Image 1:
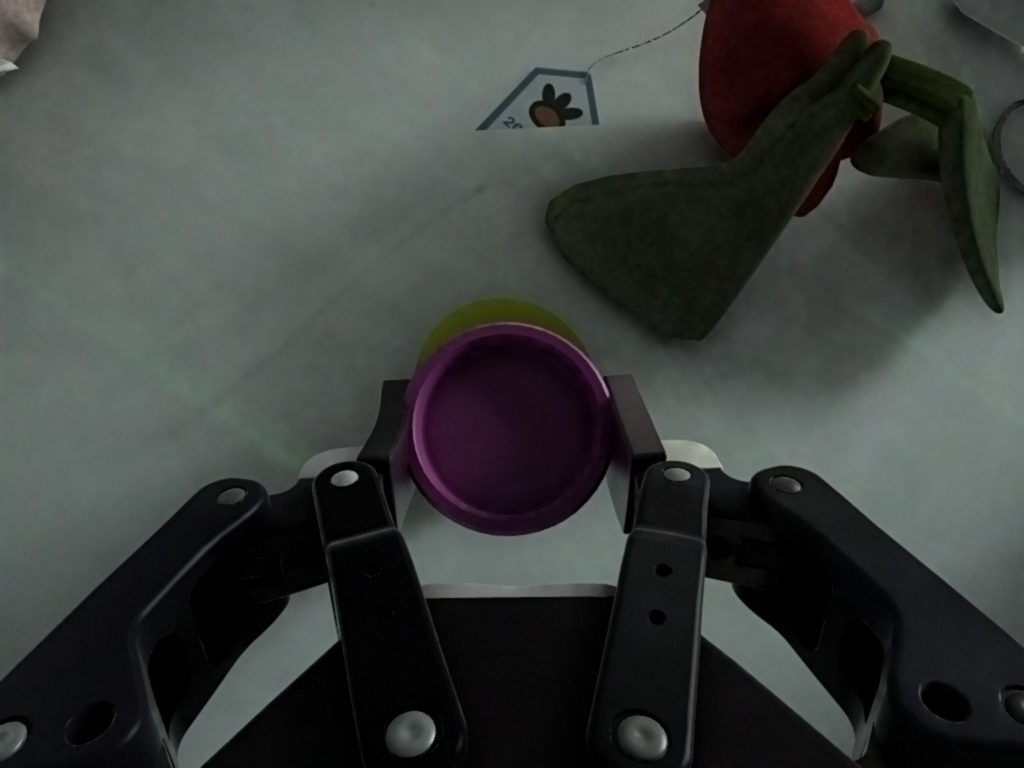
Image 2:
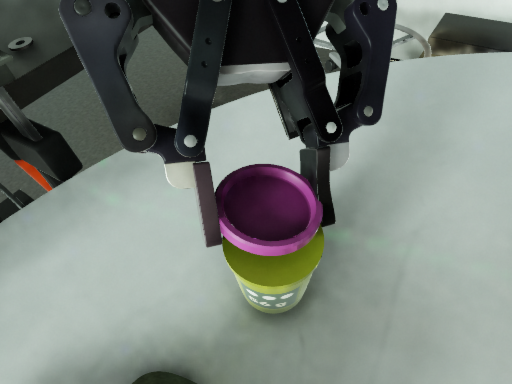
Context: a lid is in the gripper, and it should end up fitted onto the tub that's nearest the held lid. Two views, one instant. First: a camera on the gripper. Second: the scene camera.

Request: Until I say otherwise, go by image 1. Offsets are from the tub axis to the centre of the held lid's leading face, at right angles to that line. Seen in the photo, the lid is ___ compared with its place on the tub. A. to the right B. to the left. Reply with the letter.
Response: B
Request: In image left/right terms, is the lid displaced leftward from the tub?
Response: Yes
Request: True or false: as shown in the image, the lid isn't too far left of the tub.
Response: False
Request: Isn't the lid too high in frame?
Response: No
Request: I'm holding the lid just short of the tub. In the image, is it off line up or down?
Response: down
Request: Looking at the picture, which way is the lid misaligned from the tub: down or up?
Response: Down
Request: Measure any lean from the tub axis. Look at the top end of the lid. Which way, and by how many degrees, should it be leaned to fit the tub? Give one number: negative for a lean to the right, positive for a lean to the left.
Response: -10°
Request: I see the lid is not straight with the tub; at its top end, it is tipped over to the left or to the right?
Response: It is tipped to the left.
